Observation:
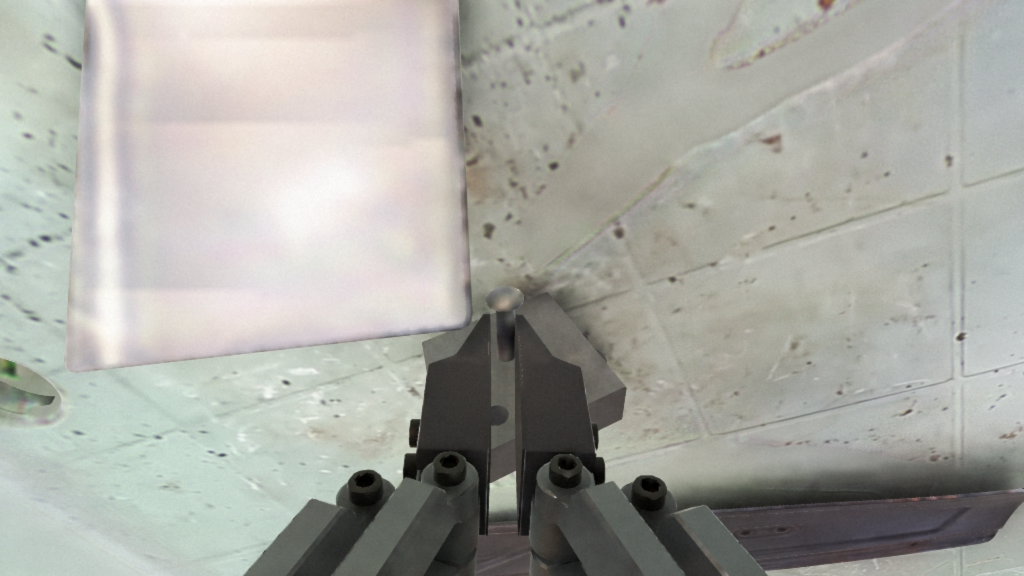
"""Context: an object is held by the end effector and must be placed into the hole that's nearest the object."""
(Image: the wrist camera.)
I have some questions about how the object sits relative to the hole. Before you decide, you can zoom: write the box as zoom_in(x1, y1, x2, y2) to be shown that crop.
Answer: zoom_in(350, 250, 560, 460)
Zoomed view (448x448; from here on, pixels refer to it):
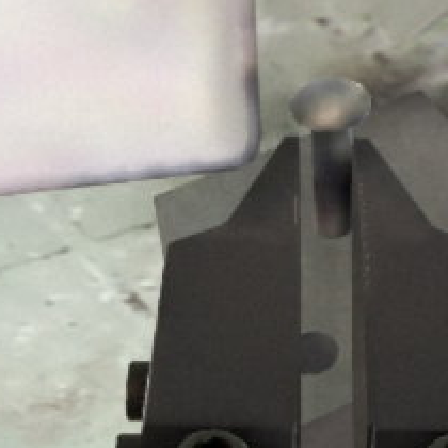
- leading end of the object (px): (334, 226)
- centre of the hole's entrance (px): (312, 353)
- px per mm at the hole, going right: 7.6
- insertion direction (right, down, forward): [0.02, 0.71, 0.70]
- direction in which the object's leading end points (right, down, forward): [0.02, 0.81, 0.58]
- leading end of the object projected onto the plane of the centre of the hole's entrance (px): (339, 361)
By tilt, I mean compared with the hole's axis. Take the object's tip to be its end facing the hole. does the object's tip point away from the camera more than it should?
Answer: no
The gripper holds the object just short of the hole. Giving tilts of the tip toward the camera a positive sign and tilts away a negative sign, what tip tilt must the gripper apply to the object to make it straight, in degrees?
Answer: -9°
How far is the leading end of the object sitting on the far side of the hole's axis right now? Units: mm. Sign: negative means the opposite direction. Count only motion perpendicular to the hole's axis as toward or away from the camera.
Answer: -2
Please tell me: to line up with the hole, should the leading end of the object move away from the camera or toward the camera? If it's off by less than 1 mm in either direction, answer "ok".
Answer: away
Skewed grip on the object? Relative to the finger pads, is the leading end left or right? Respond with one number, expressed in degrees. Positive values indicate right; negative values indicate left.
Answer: 3
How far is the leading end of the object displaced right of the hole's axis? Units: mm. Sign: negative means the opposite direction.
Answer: 4
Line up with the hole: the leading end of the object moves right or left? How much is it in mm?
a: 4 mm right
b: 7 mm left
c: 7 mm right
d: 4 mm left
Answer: d
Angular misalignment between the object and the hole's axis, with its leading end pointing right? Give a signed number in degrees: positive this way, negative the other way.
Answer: -1
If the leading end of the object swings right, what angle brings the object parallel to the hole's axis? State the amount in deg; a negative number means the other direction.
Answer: 1
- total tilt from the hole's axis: 9°
